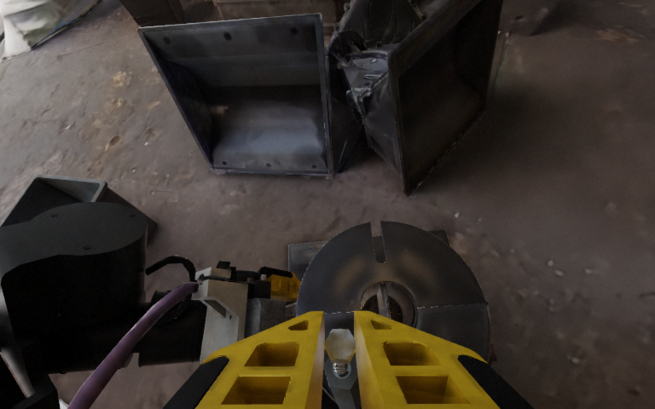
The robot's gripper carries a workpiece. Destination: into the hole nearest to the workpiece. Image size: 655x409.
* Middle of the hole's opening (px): [342, 368]
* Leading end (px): [340, 366]
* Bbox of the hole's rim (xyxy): [334, 359, 349, 377]
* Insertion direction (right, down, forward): [0.14, 0.75, 0.65]
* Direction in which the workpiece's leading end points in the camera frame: [0.03, 0.74, 0.67]
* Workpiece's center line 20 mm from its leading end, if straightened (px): [334, 346]
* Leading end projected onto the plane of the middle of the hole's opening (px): [342, 373]
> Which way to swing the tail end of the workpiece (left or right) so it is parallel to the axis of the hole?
Left
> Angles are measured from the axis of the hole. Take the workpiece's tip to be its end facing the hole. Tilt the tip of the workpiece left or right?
Right
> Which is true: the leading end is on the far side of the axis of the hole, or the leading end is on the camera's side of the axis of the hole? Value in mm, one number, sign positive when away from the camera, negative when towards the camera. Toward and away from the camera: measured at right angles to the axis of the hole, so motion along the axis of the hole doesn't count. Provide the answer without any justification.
-1.9
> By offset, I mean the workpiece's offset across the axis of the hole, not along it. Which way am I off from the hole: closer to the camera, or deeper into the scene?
Closer to the camera.
